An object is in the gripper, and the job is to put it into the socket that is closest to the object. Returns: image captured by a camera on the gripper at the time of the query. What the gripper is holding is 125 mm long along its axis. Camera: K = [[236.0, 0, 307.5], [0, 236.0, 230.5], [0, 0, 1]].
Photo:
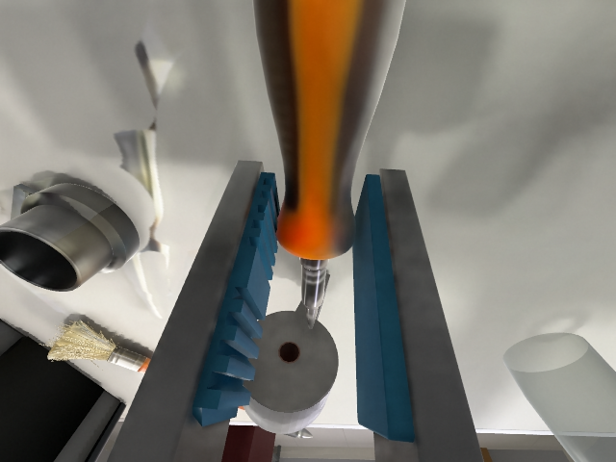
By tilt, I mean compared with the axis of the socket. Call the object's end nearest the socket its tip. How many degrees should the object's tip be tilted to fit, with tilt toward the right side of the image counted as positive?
-6°
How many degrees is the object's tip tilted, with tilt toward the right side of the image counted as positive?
6°
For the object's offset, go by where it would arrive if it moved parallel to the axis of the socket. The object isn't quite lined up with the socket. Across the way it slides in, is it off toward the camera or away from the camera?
away
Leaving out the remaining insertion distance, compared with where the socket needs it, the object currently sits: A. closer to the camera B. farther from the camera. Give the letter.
B
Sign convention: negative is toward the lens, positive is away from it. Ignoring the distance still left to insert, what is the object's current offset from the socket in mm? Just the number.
9
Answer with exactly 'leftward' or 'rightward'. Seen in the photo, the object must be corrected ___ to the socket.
leftward
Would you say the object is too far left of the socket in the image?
No
